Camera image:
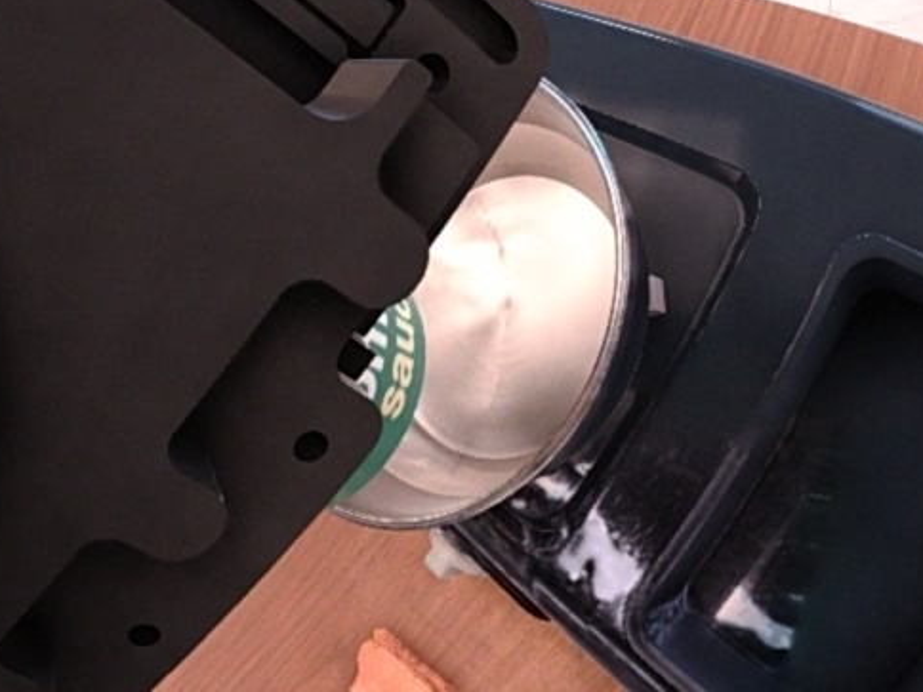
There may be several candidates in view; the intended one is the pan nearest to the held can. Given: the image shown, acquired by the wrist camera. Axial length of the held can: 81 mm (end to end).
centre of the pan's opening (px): (398, 281)
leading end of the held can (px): (307, 382)
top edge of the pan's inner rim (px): (445, 64)
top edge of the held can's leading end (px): (358, 257)
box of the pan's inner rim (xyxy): [246, 64, 613, 517]
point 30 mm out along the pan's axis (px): (312, 252)
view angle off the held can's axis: 44°
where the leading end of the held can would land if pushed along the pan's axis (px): (348, 389)
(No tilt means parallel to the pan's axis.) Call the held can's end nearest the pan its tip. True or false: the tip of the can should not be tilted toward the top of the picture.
False
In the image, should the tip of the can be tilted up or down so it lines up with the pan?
up
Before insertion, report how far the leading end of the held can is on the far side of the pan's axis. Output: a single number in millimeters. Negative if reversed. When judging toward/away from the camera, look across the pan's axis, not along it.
7
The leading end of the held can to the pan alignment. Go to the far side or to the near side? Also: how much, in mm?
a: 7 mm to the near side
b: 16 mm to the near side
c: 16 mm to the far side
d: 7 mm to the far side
a
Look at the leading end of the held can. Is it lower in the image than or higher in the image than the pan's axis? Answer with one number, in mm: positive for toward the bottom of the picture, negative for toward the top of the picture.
29
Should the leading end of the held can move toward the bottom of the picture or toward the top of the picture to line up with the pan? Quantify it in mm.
up, 29 mm
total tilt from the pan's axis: 11°
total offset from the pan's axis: 29 mm
